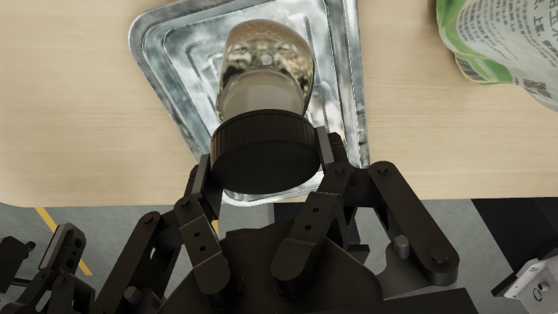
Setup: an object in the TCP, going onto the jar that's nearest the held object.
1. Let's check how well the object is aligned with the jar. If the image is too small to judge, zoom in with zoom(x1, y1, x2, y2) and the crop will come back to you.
zoom(130, 0, 370, 240)
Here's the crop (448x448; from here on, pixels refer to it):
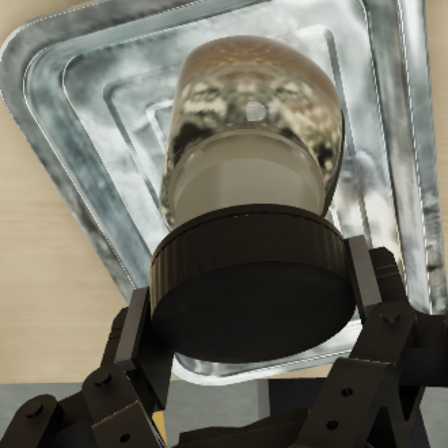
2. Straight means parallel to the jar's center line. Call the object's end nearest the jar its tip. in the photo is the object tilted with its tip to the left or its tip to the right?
left
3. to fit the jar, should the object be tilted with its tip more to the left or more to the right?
right
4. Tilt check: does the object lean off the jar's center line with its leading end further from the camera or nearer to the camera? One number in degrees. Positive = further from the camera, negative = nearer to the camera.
-14
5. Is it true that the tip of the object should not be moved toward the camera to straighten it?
Yes
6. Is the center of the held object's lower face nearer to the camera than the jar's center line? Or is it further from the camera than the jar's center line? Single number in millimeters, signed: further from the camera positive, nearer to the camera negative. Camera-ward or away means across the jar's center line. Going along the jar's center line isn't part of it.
-12.4
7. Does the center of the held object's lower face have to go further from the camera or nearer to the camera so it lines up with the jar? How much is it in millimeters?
further, 12.4 mm
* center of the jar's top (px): (247, 220)
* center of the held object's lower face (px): (250, 266)
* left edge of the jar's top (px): (174, 223)
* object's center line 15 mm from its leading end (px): (255, 306)
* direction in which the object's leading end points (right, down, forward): [-0.13, -0.85, 0.52]
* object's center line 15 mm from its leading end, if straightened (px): (251, 299)
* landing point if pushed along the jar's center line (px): (247, 194)
